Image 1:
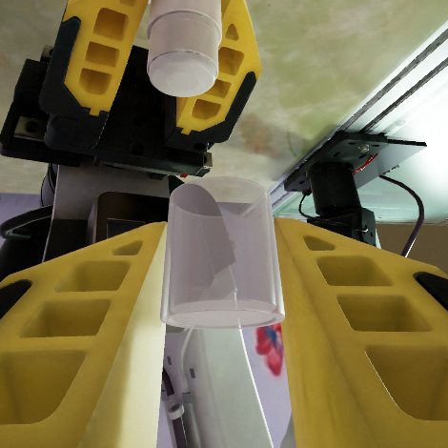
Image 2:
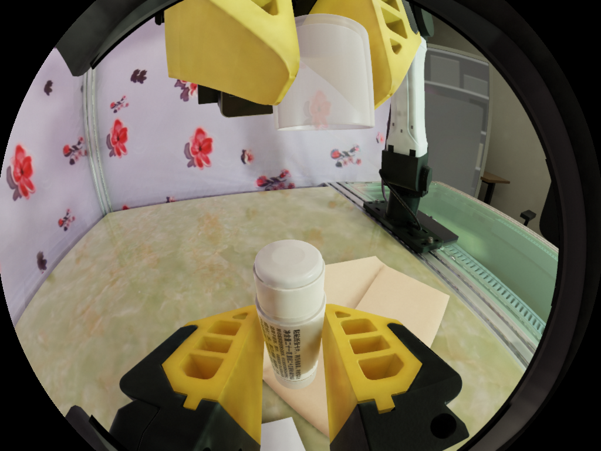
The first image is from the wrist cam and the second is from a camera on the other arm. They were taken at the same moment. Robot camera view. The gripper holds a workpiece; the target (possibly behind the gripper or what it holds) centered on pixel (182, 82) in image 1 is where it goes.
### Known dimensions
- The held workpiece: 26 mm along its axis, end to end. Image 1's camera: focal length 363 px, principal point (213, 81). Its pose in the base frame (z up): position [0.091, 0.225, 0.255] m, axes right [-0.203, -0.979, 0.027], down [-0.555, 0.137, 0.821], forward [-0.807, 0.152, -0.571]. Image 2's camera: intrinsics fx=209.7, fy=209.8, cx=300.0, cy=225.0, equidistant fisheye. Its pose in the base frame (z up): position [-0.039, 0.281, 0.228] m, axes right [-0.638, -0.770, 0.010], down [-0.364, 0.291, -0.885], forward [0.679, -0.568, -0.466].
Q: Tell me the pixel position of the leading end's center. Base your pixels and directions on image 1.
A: (219, 198)
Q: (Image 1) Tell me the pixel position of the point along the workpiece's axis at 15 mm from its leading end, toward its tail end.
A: (221, 262)
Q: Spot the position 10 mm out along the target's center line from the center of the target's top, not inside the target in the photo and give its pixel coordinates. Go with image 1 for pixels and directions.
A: (182, 110)
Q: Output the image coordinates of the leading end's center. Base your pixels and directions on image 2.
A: (324, 127)
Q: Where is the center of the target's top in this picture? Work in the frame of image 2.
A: (288, 254)
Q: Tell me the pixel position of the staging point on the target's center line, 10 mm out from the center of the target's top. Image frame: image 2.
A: (288, 225)
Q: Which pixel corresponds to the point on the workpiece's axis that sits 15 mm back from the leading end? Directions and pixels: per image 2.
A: (321, 73)
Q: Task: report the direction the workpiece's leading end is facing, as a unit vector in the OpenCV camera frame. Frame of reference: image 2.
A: [0.06, 0.92, 0.39]
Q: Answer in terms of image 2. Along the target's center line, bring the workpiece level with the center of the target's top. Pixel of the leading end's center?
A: (318, 247)
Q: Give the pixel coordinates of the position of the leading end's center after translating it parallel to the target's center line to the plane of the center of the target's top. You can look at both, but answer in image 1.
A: (215, 82)
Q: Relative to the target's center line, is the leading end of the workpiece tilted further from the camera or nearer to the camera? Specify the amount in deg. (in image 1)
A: Further, 6 deg
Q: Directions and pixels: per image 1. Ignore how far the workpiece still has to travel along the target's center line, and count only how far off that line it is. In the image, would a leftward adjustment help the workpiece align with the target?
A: Yes
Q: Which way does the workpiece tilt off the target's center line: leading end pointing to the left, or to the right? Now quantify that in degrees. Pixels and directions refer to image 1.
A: Right, 1 deg
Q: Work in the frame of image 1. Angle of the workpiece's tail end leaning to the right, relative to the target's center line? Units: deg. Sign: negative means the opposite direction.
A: -1
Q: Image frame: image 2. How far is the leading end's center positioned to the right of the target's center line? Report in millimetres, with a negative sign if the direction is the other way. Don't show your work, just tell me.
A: 9
